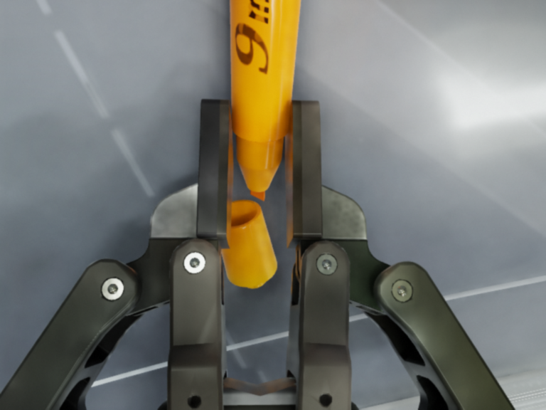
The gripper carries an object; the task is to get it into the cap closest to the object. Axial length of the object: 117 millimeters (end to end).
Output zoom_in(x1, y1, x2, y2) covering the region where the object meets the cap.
zoom_in(210, 100, 380, 270)
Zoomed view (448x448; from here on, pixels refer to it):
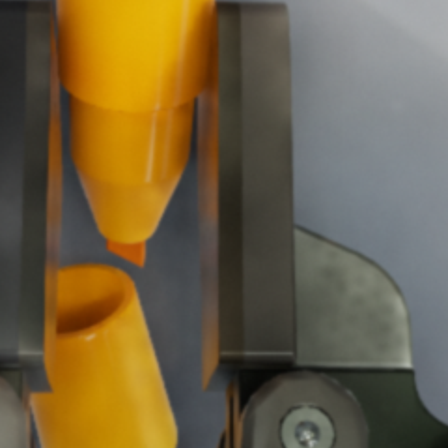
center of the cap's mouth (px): (71, 299)
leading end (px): (129, 261)
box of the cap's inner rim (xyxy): [18, 267, 125, 334]
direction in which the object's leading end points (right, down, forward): [-0.05, 0.78, 0.62]
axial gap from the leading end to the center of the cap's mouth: 2 mm
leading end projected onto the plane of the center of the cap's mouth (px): (133, 276)
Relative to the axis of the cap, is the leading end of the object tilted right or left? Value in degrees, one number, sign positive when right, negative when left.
-12.1
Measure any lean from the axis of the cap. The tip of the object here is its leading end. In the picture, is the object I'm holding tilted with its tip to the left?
Yes
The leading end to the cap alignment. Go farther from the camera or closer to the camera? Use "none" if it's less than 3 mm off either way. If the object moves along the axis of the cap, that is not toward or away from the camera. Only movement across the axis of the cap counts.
none
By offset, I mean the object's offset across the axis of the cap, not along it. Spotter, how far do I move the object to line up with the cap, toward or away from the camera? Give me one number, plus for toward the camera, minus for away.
+2 mm
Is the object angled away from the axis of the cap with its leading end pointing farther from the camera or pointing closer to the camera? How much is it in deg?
farther, 6.1°
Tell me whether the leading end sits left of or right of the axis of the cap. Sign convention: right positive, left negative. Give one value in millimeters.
8
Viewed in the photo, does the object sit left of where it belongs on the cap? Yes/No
No
